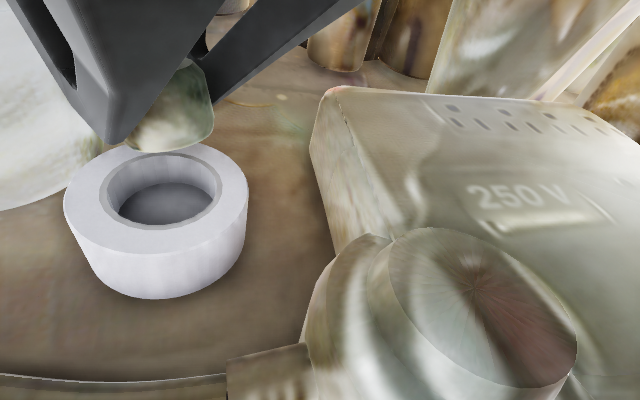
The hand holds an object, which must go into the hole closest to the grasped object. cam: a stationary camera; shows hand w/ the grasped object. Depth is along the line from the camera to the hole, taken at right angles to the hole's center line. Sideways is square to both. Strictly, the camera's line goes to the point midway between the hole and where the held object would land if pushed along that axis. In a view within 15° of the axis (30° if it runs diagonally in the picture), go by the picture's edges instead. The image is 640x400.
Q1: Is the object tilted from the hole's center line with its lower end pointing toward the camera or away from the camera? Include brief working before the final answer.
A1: Lower end at (171, 133)
10 mm back along its center line: (158, 96)
If it were straight, that would be at (166, 99)
The difference has a component of 5.1 px away from the camera
At about 2.12 px/mm, that's 5.1 / 2.12 = 2.4 mm
Its upper end leans asin(2.4 / 10) = 14° that way, so its lower end points toward the camera
=> Toward
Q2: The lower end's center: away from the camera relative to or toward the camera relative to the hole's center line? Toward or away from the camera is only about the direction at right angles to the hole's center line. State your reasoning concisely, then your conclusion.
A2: Lower end at (171, 133), hole at (164, 186)
Gap along the axis ≈ 6.7 mm
Pushed straight in, it lands at (173, 153)
Its miss has a component of 32.3 px away from the camera
Scale that way ≈ 2.46 px/mm
Offset = 32.3 / 2.46 = 13.1 mm
=> Away
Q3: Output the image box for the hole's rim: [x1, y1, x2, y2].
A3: [106, 155, 216, 225]
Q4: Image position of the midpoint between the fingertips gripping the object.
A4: (147, 108)
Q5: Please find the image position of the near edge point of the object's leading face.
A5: (172, 151)
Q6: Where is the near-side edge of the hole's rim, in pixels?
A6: (169, 224)
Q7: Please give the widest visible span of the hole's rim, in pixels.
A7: 111 px
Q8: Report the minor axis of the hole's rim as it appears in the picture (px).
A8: 69 px
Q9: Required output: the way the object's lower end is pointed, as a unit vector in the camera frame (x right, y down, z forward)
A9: [0.02, 0.81, 0.59]
